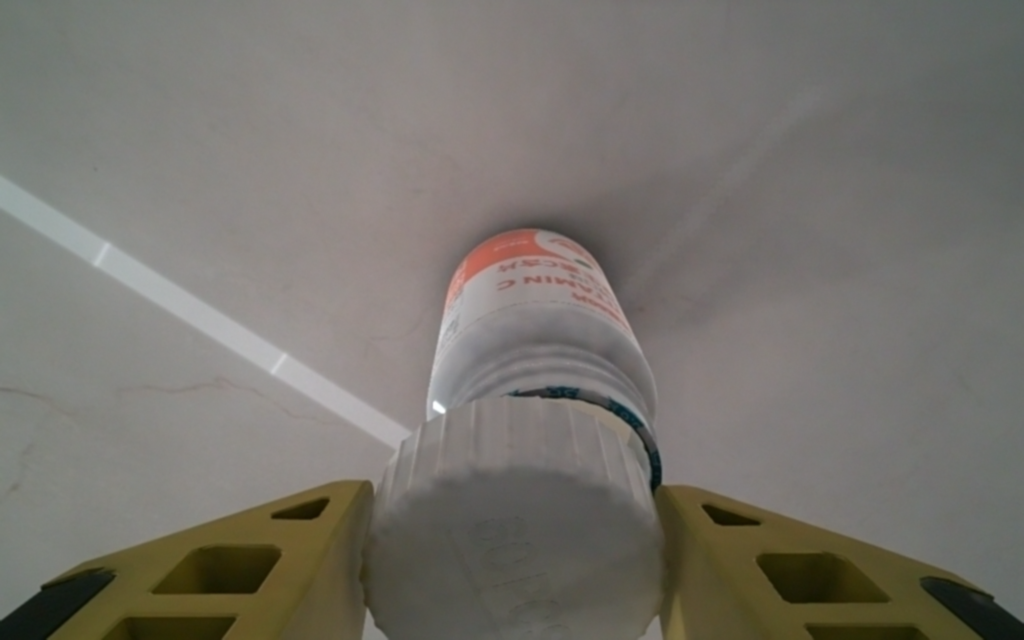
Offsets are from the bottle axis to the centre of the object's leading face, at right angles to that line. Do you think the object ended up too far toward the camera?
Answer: No
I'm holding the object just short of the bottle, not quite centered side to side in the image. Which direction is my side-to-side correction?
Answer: Rightward.
